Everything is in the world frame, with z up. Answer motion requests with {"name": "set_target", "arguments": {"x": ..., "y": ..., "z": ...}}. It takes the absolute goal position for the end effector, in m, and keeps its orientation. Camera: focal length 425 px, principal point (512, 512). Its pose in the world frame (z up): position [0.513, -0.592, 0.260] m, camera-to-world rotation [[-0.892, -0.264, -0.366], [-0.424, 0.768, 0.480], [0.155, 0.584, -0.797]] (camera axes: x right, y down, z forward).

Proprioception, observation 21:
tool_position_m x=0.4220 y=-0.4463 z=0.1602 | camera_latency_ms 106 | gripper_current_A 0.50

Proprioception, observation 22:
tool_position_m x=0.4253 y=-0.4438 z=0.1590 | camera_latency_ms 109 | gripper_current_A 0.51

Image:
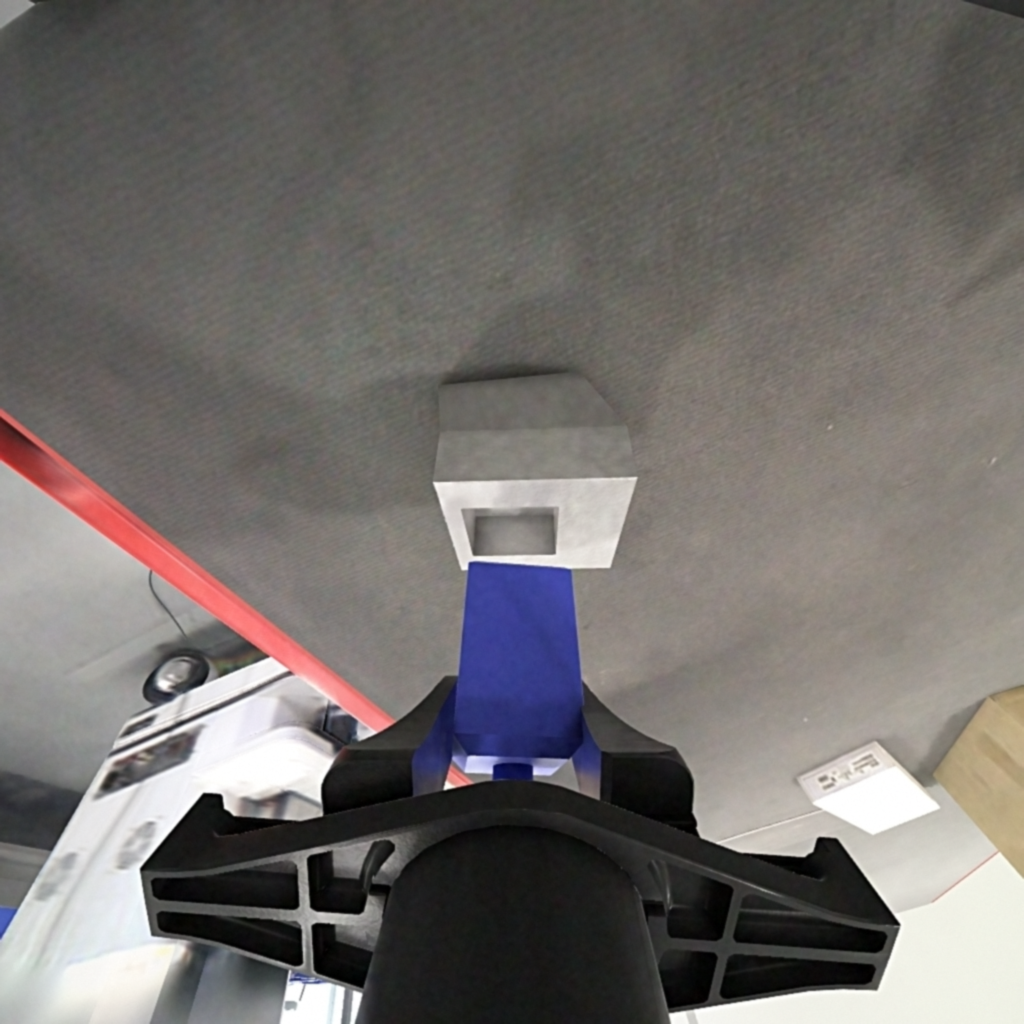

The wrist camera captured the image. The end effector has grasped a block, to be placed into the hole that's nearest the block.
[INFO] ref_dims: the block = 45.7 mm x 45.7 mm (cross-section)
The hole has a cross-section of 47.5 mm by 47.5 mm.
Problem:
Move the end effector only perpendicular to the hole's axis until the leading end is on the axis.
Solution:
{"name": "set_target", "arguments": {"x": 0.4259, "y": -0.4419, "z": 0.1583}}
